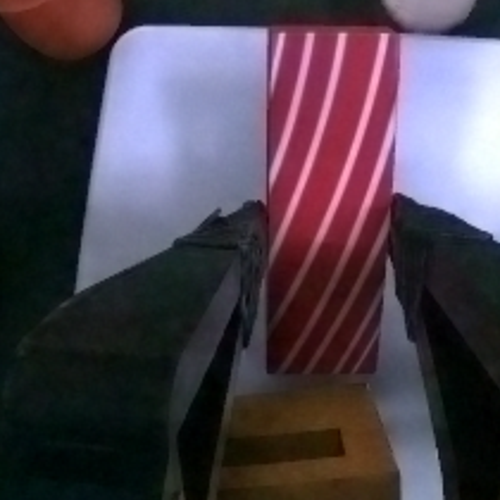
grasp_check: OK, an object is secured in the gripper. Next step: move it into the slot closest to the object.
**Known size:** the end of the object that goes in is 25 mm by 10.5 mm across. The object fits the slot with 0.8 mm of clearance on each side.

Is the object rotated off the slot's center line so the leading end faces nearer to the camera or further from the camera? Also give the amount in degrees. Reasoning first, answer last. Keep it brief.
If it were straight, the object would be seen about 68° from end-on
It's seen about 55° from end-on
Its tail end leans 68 - 55 = 13° nearer to the camera, so its leading end points further from the camera
Answer: 13° further

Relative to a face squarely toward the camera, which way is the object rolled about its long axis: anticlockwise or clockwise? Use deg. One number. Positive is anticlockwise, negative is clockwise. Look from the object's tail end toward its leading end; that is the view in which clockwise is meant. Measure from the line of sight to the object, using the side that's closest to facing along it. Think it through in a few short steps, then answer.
Across its leading end, its midline runs from (264, 365) to (372, 361)
Square to the camera, that would run from (265, 360) to (373, 366)
So it's rolled about 9° anticlockwise
Answer: 9

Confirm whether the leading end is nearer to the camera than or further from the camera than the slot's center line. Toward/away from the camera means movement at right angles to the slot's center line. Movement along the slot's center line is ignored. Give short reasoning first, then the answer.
Leading end at (319, 363), slot at (275, 448)
Gap along the axis ≈ 6.2 mm
Pushed straight in, it lands at (321, 388)
Its miss has a component of 55.4 px further from the camera
Scale that way ≈ 2.04 px/mm
Offset = 55.4 / 2.04 = 27.2 mm
Answer: further

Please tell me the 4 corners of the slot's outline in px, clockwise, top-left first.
(210, 439), (339, 427), (346, 455), (207, 468)

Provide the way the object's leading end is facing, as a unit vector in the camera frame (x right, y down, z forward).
[0.00, 0.95, 0.32]

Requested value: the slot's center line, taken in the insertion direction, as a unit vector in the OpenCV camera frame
[0.10, 0.99, 0.10]
